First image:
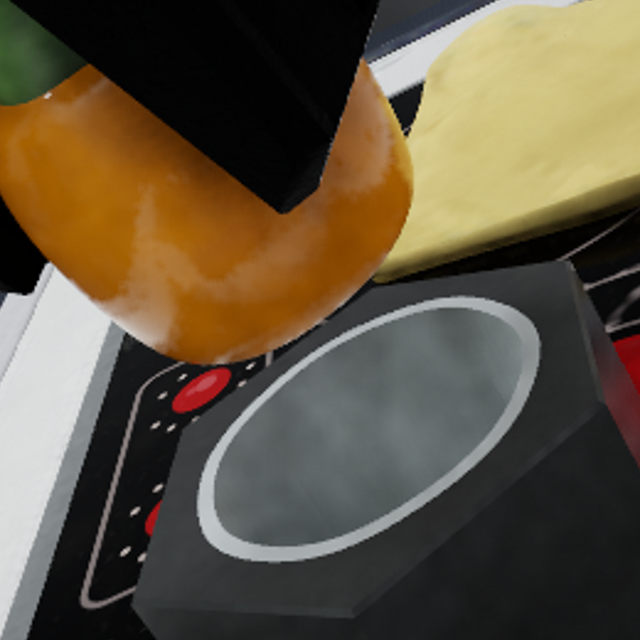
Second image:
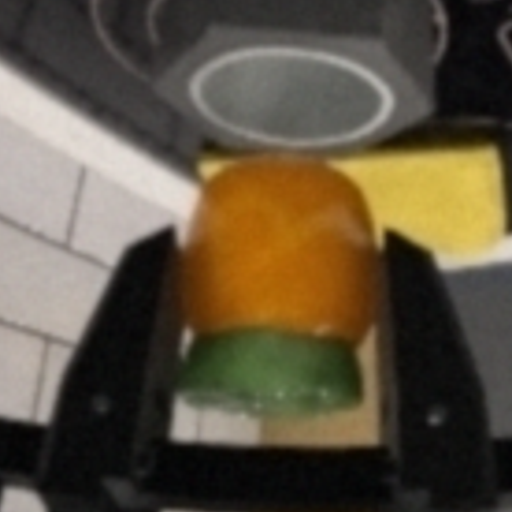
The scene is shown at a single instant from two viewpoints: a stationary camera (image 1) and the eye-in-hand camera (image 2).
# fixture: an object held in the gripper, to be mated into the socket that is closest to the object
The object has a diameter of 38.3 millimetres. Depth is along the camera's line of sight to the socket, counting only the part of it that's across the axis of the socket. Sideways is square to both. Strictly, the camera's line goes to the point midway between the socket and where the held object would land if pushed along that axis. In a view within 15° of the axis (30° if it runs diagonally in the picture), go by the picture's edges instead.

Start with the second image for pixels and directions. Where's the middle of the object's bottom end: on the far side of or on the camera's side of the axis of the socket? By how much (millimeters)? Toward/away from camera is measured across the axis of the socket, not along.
far side, 2.9 mm
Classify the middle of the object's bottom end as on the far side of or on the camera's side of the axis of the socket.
far side
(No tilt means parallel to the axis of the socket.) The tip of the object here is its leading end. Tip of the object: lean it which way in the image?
Right
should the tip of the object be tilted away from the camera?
no
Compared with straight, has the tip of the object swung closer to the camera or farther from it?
farther
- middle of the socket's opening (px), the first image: (364, 416)
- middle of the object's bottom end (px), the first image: (298, 275)
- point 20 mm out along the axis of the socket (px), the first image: (277, 275)
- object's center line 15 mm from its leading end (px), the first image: (220, 170)
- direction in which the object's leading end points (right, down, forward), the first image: [0.50, 0.76, 0.41]
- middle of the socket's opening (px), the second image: (291, 102)
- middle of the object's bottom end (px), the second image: (285, 184)
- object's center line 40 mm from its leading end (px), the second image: (273, 375)
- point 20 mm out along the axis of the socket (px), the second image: (283, 189)
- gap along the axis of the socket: 17.9 mm
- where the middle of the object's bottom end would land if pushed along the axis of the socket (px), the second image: (292, 108)
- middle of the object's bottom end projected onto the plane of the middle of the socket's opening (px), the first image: (374, 399)
